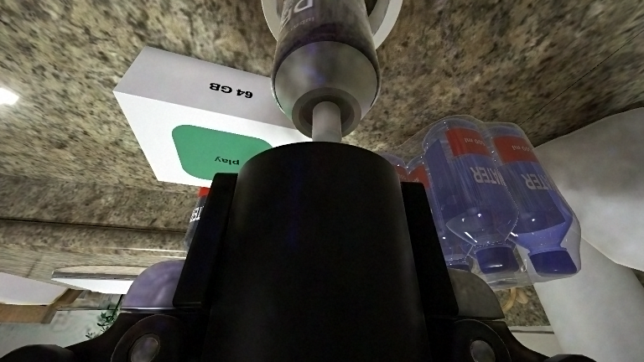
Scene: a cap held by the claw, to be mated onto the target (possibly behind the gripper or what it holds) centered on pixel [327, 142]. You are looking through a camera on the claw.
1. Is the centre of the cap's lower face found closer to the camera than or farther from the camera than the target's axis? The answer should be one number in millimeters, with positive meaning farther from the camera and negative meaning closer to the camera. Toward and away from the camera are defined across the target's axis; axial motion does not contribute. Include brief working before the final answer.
Leading end at (318, 190), target at (327, 142)
Gap along the axis ≈ 24.4 mm
Pushed straight on, it lands at (318, 135)
Its miss has a component of 6.8 px closer to the camera
Scale that way ≈ 1.74 px/mm
Offset = 6.8 / 1.74 = 3.9 mm
Final answer: -3.9
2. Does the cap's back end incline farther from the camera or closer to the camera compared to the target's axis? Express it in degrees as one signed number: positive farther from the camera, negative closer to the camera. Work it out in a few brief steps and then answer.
If it were straight, the cap would be seen about 60° from end-on
It's seen about 63° from end-on
Its back end leans 63 - 60 = 3° farther from the camera, so its leading end points closer to the camera
Final answer: +3
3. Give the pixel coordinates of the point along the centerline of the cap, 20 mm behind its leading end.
(318, 251)
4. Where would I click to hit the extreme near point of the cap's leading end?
(316, 140)
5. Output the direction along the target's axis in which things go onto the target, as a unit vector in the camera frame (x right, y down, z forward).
[-0.01, -0.85, 0.53]
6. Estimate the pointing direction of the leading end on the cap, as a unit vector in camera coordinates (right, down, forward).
[0.00, -0.87, 0.49]
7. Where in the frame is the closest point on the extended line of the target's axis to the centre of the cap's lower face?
(328, 195)
